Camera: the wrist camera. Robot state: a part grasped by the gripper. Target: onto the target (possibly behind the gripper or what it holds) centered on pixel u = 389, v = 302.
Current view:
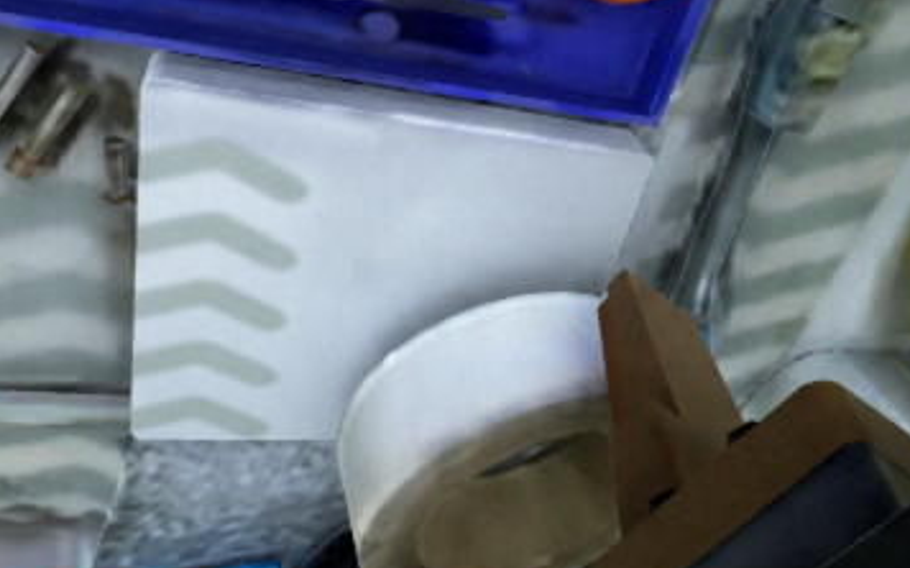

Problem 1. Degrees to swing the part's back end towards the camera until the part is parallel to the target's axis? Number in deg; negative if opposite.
+9.4

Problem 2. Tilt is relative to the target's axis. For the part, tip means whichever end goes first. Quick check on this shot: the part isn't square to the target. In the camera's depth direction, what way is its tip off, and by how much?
Toward the camera, 9.4°

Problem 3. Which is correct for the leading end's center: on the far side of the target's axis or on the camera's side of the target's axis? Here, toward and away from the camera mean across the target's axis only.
Far side

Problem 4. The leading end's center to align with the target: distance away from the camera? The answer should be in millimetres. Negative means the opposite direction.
-16.6

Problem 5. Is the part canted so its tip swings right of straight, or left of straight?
Left

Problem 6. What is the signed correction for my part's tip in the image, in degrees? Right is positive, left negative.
3.6°

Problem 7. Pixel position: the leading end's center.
(499, 409)

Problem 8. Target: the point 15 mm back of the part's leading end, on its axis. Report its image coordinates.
(530, 487)

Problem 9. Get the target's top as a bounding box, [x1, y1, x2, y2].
[128, 74, 660, 443]

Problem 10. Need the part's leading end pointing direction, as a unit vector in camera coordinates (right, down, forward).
[-0.33, -0.66, 0.67]

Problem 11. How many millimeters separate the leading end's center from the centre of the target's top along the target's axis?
14.0 mm

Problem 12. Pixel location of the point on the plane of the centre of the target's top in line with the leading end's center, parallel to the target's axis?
(481, 353)

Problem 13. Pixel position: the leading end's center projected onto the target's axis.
(400, 358)
